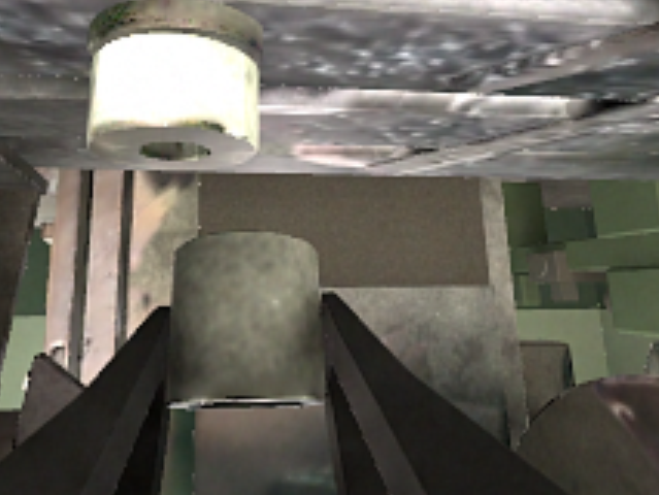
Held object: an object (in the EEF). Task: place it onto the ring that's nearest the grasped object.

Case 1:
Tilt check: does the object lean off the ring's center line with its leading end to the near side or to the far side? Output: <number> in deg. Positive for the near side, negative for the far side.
-15
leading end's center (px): (245, 255)
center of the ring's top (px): (174, 152)
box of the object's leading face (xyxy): [174, 229, 316, 275]
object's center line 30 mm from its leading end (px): (246, 390)
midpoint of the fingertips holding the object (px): (246, 320)
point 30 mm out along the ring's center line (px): (170, 279)
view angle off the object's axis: 71°
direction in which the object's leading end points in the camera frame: [-0.02, -0.89, 0.46]
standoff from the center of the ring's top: 24.3 mm
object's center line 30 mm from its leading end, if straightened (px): (245, 388)
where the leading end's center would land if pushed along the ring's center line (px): (245, 157)
